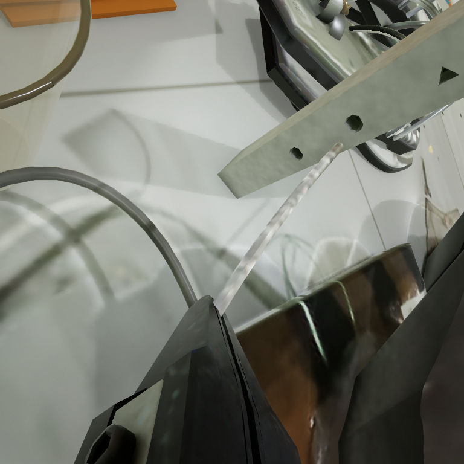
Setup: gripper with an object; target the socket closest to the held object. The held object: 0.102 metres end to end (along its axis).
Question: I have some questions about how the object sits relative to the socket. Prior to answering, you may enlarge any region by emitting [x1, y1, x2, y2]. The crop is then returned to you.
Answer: [300, 80, 400, 180]
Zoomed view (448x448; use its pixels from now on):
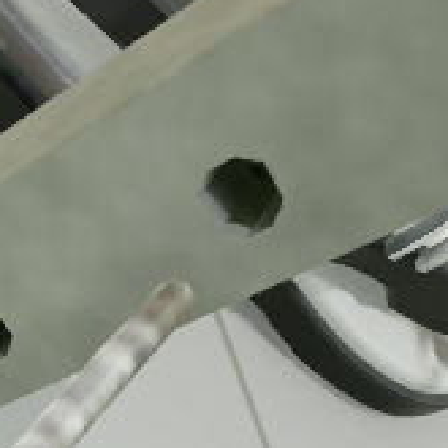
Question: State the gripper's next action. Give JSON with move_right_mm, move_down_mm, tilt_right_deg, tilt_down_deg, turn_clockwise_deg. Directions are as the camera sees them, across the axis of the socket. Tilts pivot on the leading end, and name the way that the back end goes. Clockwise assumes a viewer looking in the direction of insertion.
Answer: {"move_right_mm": 0.6, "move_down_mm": -3.5, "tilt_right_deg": 1, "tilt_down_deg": -1, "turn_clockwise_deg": 0}
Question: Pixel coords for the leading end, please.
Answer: (175, 296)
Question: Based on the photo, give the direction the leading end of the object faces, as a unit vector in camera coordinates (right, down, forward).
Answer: [0.56, -0.67, 0.49]
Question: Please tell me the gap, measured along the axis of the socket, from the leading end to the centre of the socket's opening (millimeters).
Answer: 13 mm
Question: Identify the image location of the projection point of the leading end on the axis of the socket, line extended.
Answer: (195, 265)
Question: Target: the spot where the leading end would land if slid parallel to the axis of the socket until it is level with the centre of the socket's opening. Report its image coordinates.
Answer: (220, 229)
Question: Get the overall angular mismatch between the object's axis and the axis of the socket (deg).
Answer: 1°
